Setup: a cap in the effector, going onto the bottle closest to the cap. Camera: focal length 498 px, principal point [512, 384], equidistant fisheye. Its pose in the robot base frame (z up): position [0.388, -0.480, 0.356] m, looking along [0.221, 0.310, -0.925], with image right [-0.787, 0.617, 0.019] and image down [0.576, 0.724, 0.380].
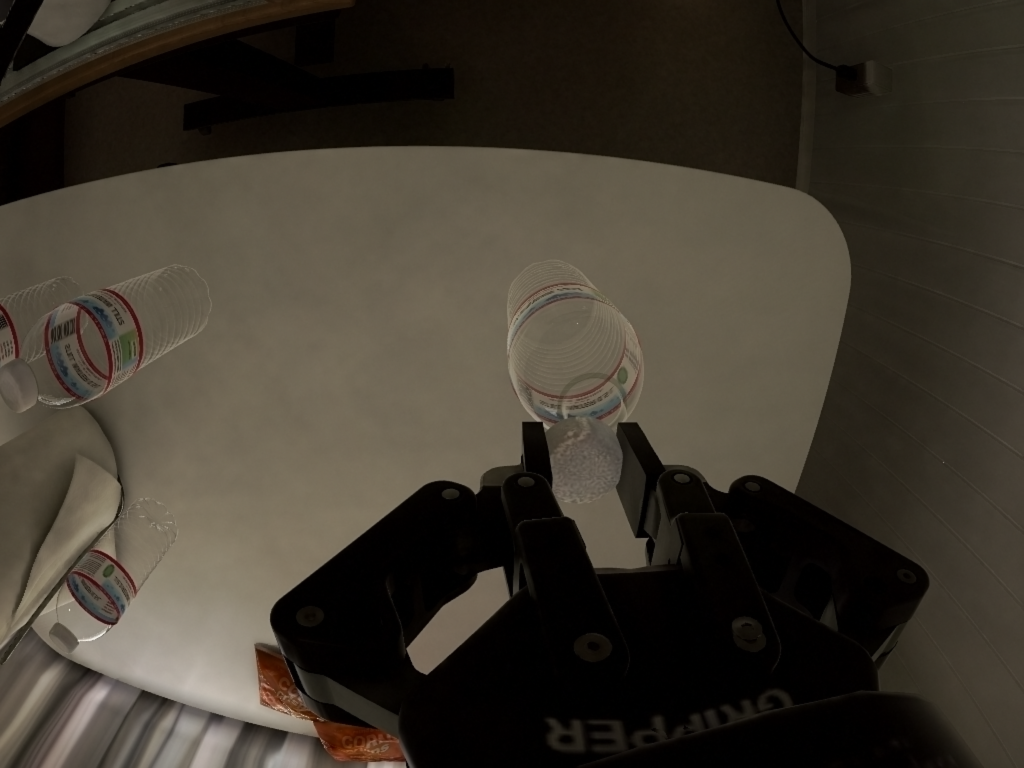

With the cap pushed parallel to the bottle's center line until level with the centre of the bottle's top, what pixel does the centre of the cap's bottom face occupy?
[571, 429]
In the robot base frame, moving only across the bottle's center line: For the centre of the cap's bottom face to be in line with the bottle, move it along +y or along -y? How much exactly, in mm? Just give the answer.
2.3 mm +y
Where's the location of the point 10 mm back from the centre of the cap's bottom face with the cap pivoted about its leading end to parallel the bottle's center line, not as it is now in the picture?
[582, 468]
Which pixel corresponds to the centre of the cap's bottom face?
[577, 452]
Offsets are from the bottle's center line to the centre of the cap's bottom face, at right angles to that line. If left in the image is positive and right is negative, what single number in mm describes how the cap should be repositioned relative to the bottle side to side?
-10.3 mm
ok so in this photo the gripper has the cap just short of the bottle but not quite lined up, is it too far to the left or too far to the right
too far to the left
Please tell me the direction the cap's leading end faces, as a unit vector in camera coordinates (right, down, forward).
[-0.02, -0.39, 0.92]
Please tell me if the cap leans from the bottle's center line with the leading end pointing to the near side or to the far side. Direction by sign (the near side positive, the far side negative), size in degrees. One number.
1
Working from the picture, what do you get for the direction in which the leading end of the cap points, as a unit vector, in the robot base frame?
[0.00, -0.01, -1.00]
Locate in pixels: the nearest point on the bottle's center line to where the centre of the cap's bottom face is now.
[605, 440]
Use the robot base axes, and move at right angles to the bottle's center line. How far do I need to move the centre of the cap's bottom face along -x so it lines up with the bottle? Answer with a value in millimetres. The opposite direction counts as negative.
10.1
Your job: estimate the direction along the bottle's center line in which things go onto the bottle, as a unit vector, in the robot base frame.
[0.00, 0.00, -1.00]
